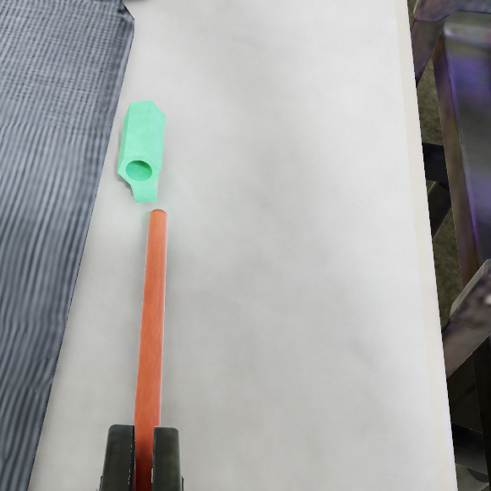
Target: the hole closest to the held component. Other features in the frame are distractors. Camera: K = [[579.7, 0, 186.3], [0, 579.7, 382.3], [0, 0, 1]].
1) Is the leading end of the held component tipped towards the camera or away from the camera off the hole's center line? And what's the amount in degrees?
away, 14°

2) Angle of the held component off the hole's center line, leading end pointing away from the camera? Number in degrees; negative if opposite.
14

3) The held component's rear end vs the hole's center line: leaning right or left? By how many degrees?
0°

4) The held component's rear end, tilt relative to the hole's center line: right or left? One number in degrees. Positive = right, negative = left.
0

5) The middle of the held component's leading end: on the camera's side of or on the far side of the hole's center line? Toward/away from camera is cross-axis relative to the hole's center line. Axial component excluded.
far side

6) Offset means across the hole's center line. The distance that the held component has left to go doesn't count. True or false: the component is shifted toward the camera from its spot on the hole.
False
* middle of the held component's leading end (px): [158, 216]
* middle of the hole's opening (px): [138, 170]
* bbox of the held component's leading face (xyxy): [148, 208, 167, 224]
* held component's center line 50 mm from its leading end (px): [154, 293]
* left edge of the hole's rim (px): [125, 169]
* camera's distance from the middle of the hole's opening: 27.2 cm
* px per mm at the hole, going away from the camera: 1.8
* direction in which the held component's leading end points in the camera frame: [0.00, -0.76, 0.66]
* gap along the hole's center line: 22.9 mm
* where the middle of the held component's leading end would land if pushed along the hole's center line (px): [161, 177]
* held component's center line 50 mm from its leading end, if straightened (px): [150, 314]
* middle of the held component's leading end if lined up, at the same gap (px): [134, 210]
